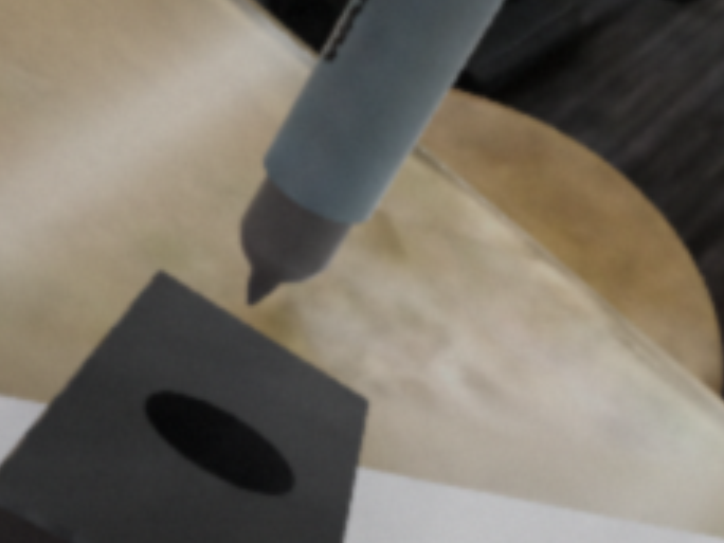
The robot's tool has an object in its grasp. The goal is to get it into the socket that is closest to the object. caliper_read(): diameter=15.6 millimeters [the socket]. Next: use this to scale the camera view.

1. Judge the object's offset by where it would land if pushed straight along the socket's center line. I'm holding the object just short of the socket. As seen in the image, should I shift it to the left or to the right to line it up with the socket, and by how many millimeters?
To the right, 5.4 mm
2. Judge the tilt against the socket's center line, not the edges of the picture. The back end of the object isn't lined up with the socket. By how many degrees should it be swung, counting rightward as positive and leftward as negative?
+4°
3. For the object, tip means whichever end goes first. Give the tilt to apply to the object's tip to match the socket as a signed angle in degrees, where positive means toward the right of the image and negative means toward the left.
-4°
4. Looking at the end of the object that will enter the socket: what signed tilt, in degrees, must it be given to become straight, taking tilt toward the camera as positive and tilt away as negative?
15°
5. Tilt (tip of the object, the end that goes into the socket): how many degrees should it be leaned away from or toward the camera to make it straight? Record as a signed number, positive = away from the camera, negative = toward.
-15°
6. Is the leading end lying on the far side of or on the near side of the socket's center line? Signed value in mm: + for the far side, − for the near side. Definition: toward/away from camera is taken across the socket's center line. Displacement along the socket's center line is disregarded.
+3.9
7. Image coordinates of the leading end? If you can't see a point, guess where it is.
[250, 303]
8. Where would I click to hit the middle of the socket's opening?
[222, 442]
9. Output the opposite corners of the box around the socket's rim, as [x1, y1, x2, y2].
[144, 391, 294, 494]
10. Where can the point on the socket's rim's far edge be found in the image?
[238, 418]
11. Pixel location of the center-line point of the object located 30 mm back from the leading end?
[397, 52]
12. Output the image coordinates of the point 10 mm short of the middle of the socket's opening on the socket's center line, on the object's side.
[280, 363]
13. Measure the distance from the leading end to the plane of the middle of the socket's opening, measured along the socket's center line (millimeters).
12.2 mm
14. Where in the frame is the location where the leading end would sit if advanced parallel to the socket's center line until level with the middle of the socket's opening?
[180, 399]
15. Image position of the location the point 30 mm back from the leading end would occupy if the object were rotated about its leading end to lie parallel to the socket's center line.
[430, 52]
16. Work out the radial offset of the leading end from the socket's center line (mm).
6.7 mm
